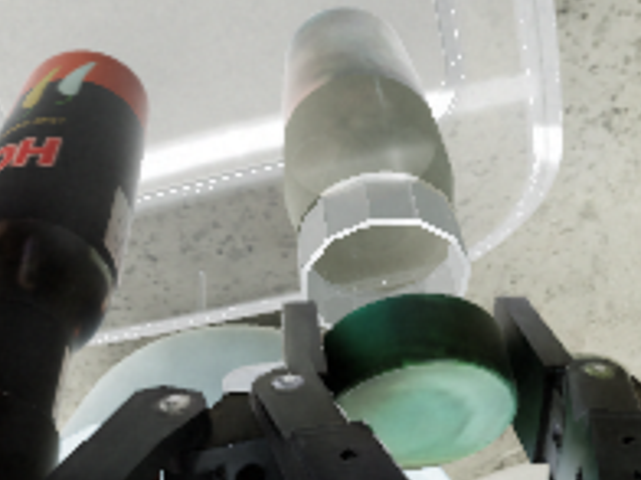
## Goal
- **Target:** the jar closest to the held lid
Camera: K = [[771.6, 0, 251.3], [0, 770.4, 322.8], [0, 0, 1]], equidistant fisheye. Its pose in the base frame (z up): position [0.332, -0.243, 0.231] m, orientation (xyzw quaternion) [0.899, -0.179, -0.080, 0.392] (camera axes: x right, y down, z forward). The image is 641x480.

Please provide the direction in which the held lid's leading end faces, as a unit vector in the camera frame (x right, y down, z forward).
[0.00, -0.75, 0.66]
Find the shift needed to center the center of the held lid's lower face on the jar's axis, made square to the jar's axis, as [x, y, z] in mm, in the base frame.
[-0.2, 13.7, 0.0]
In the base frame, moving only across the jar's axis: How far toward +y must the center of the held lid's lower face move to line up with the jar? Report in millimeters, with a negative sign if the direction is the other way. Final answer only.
13.7
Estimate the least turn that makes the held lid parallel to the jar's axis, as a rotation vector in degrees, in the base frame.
[-1, 0, 0]
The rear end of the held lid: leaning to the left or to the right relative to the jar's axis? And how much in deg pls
0 degrees
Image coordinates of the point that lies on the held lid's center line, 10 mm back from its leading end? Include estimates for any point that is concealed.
(414, 393)
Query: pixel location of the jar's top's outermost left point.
(300, 298)
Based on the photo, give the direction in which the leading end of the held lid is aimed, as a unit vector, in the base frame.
[0.00, 0.02, -1.00]
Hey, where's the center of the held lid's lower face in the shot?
(408, 356)
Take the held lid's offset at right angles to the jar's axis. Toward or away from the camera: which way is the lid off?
Away from the camera
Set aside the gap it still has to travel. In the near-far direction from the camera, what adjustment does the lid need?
Move it nearer the camera.
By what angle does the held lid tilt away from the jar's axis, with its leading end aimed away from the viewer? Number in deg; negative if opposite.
-1
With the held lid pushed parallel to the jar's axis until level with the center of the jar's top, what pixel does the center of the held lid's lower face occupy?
(402, 324)
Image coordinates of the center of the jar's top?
(385, 283)
